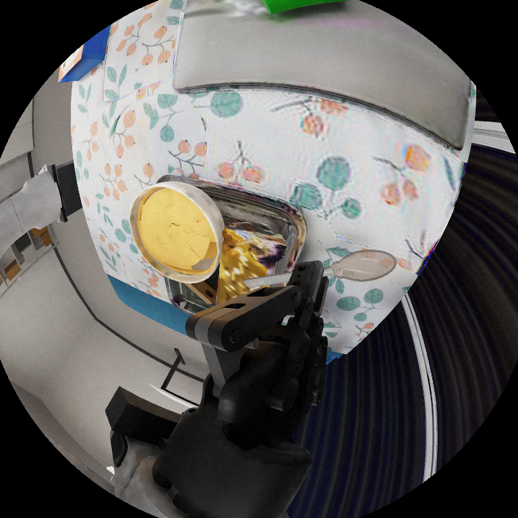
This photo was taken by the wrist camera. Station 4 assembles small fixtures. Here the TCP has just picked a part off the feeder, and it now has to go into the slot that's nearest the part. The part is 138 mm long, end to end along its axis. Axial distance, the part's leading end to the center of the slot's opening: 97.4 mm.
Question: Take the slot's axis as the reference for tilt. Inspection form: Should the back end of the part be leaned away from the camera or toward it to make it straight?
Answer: The back end should be leaned 15.8° toward the camera.
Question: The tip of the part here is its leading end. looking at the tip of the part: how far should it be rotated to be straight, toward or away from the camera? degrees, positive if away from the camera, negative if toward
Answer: +15.8°
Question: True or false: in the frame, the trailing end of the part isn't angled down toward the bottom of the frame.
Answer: False
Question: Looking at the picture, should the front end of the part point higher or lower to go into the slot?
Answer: lower
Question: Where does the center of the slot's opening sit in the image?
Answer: (209, 293)
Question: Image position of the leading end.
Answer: (245, 283)
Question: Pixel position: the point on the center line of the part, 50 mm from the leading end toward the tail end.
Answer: (290, 277)
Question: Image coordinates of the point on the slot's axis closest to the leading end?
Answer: (244, 281)
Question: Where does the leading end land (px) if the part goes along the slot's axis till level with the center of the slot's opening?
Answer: (210, 295)
